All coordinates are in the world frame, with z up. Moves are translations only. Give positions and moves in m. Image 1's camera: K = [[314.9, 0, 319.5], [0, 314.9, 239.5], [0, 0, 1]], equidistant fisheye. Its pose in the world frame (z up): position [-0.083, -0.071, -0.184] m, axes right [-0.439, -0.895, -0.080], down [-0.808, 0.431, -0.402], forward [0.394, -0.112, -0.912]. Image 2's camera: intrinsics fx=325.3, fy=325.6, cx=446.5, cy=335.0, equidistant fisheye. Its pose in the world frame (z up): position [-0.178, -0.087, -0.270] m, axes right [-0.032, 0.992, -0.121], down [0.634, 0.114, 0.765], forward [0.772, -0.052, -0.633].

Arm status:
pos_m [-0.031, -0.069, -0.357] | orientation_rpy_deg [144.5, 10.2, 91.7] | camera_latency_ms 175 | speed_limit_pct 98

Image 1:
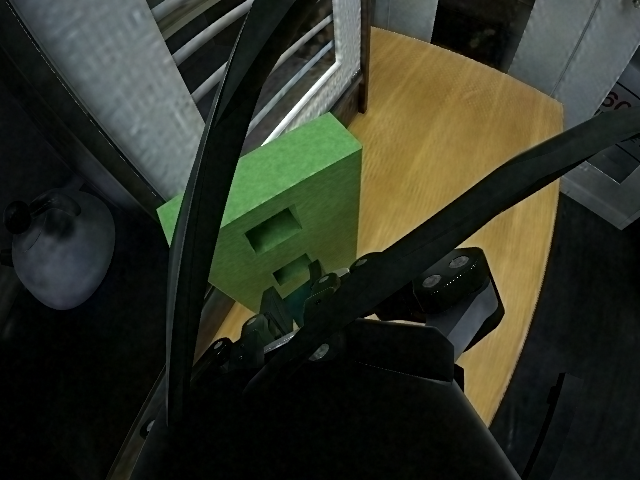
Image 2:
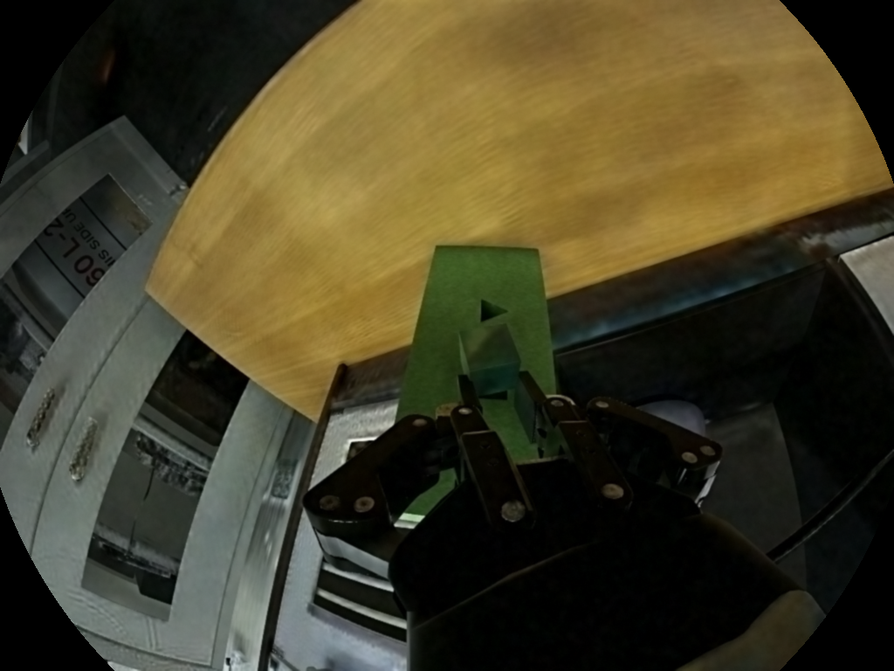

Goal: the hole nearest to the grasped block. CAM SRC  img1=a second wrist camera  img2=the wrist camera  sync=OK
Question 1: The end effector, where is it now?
[-0.031, -0.069, -0.357]
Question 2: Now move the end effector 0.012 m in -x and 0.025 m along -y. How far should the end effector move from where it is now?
[-0.012, -0.025, 0.000]
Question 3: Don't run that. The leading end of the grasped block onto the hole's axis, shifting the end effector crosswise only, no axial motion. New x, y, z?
[-0.031, -0.069, -0.366]
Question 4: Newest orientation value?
[144.5, 10.2, 91.7]
